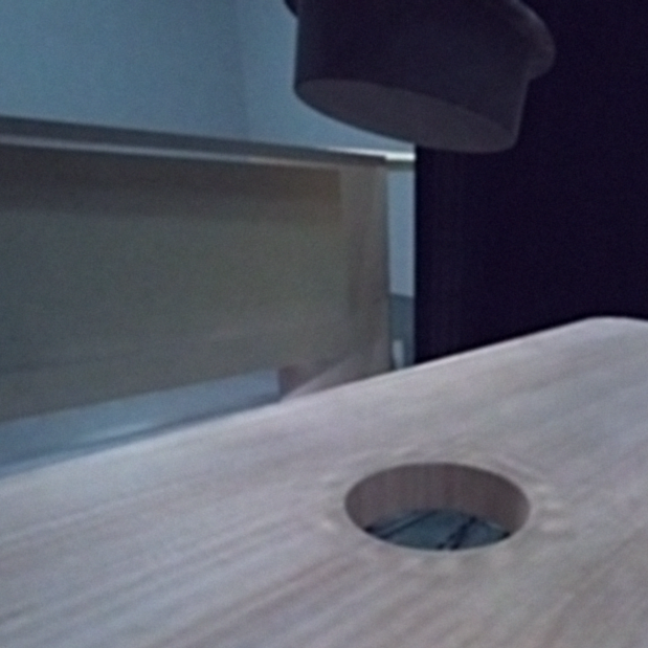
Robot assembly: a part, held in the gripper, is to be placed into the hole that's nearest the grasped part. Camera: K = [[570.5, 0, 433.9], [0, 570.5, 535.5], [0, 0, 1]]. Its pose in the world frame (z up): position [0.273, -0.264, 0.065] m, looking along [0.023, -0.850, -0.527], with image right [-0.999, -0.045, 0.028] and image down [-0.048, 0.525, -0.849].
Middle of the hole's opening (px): [438, 499]
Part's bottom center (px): [406, 121]
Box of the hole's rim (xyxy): [346, 461, 530, 549]
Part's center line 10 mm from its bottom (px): [415, 56]
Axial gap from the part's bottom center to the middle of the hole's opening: 75.0 mm
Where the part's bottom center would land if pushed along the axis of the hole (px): [405, 476]
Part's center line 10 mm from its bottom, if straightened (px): [406, 53]
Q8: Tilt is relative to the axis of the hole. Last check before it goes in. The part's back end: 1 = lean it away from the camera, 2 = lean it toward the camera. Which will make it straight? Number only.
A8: 2
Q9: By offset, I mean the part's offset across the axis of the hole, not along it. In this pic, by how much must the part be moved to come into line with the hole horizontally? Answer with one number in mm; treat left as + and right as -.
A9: -8.2 mm
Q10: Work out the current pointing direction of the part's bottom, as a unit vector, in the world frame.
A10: [0.14, 0.13, -0.98]
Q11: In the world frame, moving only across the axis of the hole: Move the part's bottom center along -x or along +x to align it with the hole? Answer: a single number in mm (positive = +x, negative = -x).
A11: -8.9
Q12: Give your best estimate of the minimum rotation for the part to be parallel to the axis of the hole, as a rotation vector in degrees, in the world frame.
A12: [-7, 8, 0]
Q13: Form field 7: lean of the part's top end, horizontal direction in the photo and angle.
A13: Right, 8.7°
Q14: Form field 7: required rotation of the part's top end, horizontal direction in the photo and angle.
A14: Left, 8.7°
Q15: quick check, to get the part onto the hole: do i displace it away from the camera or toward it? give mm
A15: toward the camera, 12.3 mm
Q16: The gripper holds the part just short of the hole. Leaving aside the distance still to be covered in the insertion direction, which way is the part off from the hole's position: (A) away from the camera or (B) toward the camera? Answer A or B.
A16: A
